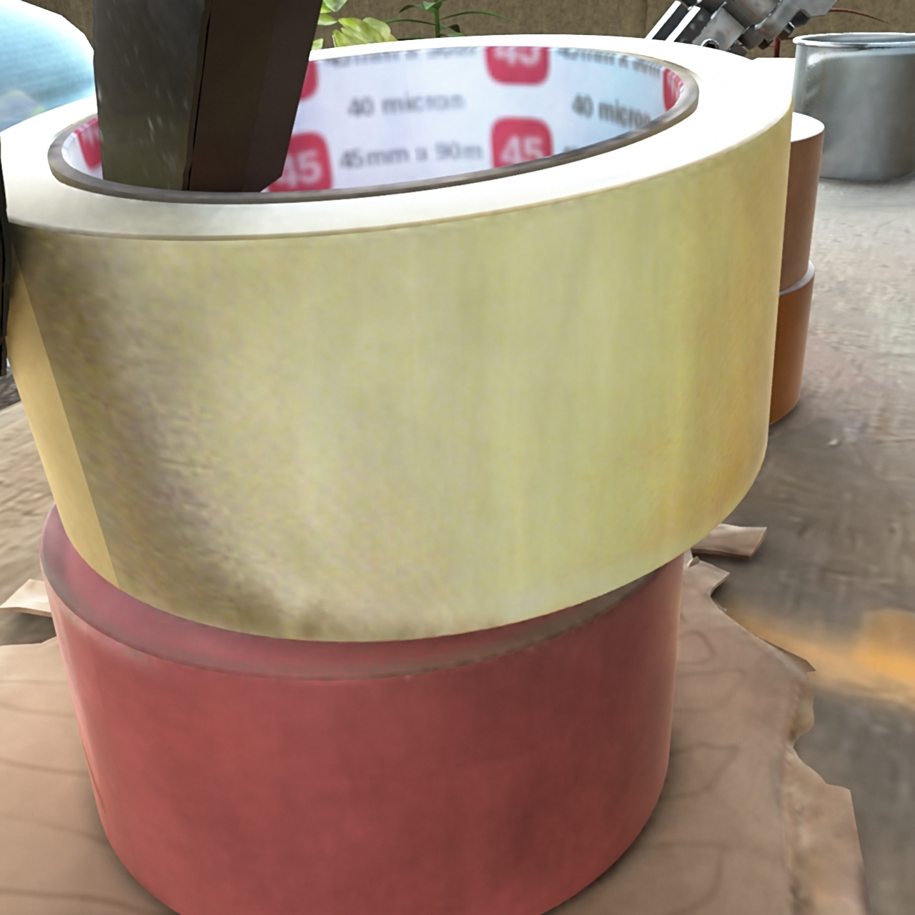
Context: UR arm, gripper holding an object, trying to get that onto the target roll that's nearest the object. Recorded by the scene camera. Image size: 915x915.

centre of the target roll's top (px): (368, 483)
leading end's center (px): (412, 420)
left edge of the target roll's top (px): (48, 503)
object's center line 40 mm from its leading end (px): (379, 147)
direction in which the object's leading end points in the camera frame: [0.08, 0.86, 0.50]
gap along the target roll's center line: 15.2 mm
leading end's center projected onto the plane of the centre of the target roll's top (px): (417, 511)
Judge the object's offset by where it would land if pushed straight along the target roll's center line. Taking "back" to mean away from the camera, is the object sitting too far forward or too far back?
too far forward
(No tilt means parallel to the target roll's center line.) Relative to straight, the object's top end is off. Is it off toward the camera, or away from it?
toward
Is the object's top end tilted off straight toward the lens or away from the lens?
Toward the lens, 5 degrees.
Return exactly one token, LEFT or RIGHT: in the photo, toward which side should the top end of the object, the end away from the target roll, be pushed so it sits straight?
RIGHT
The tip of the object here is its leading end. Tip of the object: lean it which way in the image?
Left
